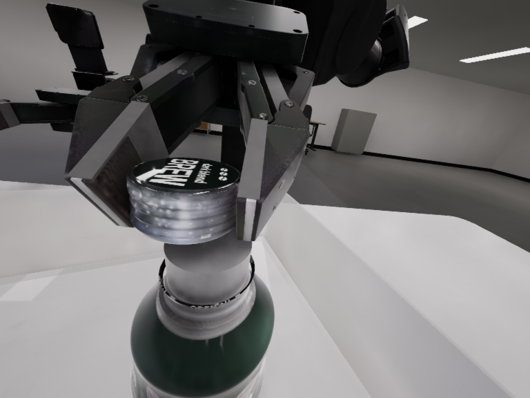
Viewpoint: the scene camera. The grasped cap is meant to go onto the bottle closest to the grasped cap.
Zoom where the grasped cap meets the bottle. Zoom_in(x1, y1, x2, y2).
zoom_in(70, 90, 320, 340)
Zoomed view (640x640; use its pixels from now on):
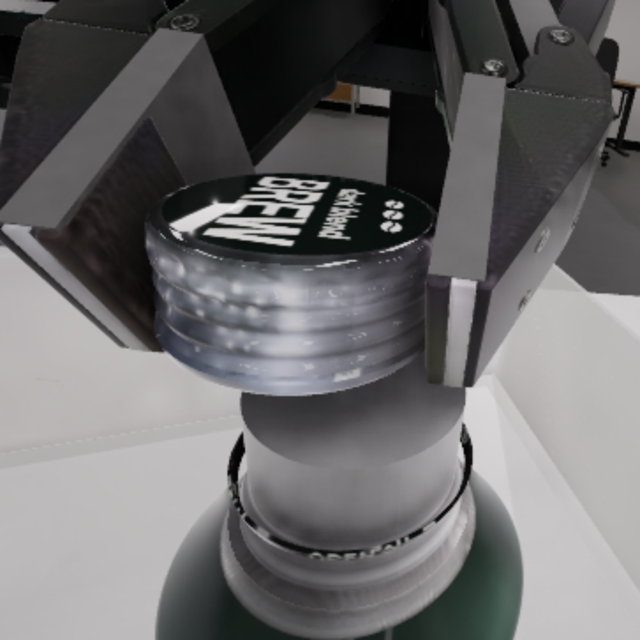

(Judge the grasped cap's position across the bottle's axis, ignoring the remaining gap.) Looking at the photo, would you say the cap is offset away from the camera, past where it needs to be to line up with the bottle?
Yes

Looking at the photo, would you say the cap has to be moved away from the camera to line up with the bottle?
No

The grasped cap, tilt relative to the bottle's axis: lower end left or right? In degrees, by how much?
0 degrees

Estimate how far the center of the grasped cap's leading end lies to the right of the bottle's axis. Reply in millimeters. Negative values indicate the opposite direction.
-7.2

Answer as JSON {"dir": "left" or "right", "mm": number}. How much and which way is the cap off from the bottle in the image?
{"dir": "left", "mm": 7.2}

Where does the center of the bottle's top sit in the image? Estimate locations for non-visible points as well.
(360, 385)

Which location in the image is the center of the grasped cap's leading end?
(311, 320)

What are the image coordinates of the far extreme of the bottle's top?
(357, 327)

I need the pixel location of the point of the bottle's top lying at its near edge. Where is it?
(365, 468)

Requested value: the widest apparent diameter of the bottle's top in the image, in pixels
227

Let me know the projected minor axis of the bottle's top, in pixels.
141

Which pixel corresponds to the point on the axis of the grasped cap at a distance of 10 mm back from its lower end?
(310, 259)

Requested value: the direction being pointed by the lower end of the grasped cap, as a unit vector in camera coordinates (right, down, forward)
[-0.14, 0.90, 0.42]

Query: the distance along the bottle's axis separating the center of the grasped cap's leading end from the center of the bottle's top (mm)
9.7

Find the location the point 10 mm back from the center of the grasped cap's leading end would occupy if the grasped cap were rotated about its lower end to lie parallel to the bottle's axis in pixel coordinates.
(310, 260)

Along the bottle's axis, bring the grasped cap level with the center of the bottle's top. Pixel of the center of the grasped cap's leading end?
(312, 372)
